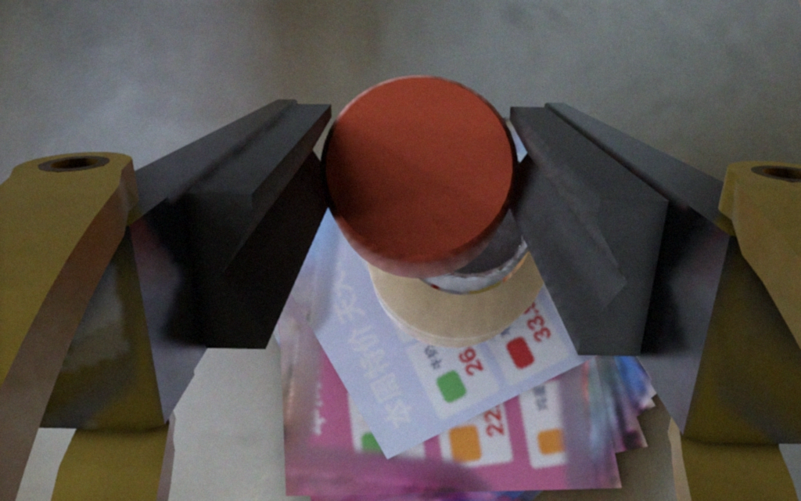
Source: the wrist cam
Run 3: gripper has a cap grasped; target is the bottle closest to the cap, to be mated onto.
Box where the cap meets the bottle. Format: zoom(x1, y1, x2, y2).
zoom(260, 10, 630, 380)
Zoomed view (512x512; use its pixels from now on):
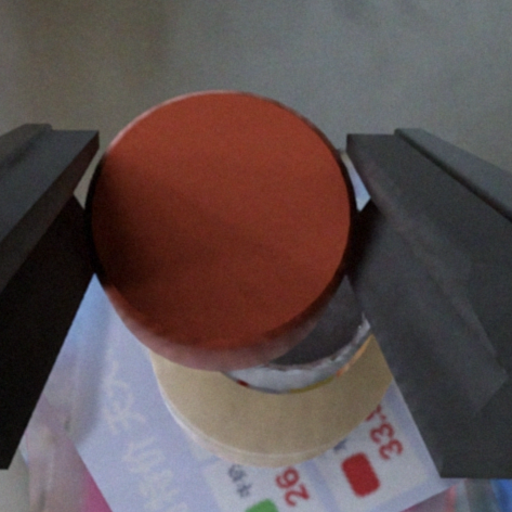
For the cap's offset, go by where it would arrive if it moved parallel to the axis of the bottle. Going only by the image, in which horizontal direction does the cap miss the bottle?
Leftward
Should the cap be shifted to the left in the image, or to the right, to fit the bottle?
It should be shifted to the right.
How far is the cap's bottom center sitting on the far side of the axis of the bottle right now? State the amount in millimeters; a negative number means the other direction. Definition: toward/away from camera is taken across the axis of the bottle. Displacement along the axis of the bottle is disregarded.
0
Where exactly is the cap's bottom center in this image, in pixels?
x=220, y=253
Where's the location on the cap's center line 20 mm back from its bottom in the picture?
x=219, y=212
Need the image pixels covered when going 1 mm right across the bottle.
5.7
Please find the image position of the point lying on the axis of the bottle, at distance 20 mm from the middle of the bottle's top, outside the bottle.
x=297, y=242
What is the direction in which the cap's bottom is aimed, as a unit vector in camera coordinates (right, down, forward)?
[0.03, 0.20, 0.98]
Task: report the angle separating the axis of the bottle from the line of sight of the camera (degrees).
16°
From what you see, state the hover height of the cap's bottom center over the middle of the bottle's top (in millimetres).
9 mm
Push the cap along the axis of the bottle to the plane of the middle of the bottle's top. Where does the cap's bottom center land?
x=220, y=267
